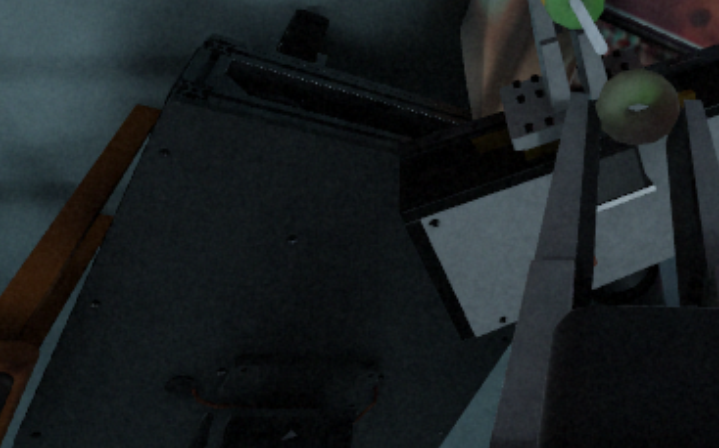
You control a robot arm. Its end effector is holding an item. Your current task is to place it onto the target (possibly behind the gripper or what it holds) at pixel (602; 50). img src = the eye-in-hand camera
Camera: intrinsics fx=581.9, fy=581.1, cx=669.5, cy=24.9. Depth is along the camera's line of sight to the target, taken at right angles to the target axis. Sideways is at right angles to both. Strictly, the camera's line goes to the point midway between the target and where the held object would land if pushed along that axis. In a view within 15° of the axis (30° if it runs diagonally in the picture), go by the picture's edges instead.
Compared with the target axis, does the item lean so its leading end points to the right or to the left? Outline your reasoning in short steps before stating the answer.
Leading end at [637, 96]
10 mm back along its center line: [638, 126]
If it were straight, that would be at [652, 122]
The difference has a component of 14.3 px to the left
At about 4.83 px/mm, that's 14.3 / 4.83 = 3.0 mm
Its back end leans asin(3.0 / 10) = 17° that way, so its leading end points to the right
Answer: right
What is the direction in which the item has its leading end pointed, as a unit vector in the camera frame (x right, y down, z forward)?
[-0.06, -0.53, 0.85]
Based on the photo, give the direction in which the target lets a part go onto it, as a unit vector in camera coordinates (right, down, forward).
[-0.36, -0.45, 0.82]
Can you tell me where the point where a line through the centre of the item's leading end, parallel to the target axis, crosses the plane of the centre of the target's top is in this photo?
[610, 48]
